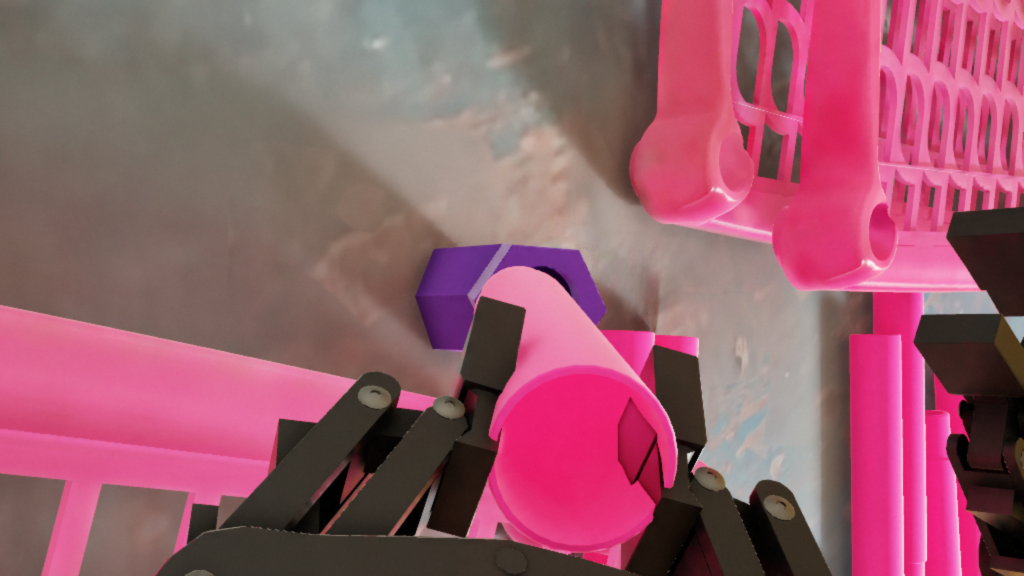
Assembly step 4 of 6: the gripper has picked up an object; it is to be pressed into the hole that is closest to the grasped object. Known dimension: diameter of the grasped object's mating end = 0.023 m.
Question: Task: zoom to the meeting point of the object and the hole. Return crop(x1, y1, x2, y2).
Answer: crop(380, 170, 630, 420)
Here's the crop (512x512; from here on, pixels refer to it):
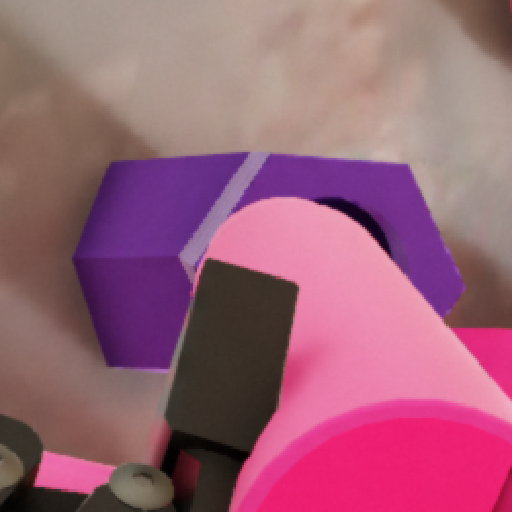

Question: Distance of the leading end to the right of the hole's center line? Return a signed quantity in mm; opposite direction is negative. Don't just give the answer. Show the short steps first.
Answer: Leading end at (284, 279), hole at (330, 277)
Gap along the axis ≈ 32.5 mm
Pushed straight in, it lands at (259, 266)
Its miss has a component of 70.8 px to the left
Scale that way ≈ 6.62 px/mm
Offset = 70.8 / 6.62 = 10.7 mm
So: -10.7

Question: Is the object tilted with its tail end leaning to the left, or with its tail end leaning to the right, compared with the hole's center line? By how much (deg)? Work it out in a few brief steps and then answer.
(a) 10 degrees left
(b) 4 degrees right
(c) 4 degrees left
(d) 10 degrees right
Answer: Leading end at (284, 279)
50 mm back along its center line: (306, 332)
If it were straight, that would be at (332, 306)
The difference has a component of 26.5 px to the left
At about 8.65 px/mm, that's 26.5 / 8.65 = 3.1 mm
Its tail end leans asin(3.1 / 50) = 4° that way, so its leading end points to the right
So: c

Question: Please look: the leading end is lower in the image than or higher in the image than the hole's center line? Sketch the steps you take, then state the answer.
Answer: Leading end at (284, 279), hole at (330, 277)
Gap along the axis ≈ 32.5 mm
Pushed straight in, it lands at (259, 266)
Its miss has a component of 11.7 px toward the top of the picture
Scale that way ≈ 6.65 px/mm
Offset = 11.7 / 6.65 = 1.8 mm
So: Higher

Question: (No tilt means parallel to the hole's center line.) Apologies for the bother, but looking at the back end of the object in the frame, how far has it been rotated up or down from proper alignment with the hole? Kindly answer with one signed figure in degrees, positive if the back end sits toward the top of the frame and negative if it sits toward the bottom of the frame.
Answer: -4°
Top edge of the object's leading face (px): (284, 195)
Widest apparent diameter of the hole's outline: 162 px
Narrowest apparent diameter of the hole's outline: 159 px
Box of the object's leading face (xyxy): [200, 196, 367, 361]
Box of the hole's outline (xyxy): [250, 197, 410, 357]
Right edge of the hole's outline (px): (410, 277)
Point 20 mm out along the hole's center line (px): (349, 286)
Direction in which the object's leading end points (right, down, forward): [-0.04, -0.11, 0.99]
